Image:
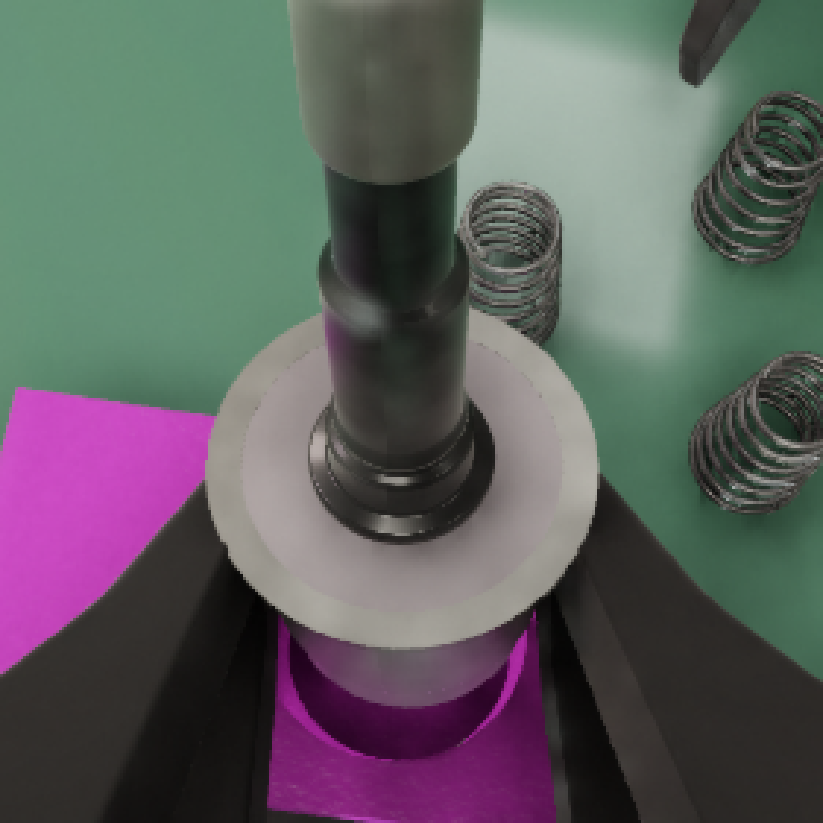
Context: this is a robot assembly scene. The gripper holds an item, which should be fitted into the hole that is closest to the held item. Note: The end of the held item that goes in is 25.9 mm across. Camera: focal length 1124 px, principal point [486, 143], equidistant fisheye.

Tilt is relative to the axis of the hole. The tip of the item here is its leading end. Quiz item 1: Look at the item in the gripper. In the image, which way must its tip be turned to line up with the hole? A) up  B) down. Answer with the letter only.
A
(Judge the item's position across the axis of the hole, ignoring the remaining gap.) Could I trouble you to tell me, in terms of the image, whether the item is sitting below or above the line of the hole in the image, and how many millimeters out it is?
Above, 2.6 mm
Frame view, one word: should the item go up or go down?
down
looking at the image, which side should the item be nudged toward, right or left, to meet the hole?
left
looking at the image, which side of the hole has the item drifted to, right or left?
right
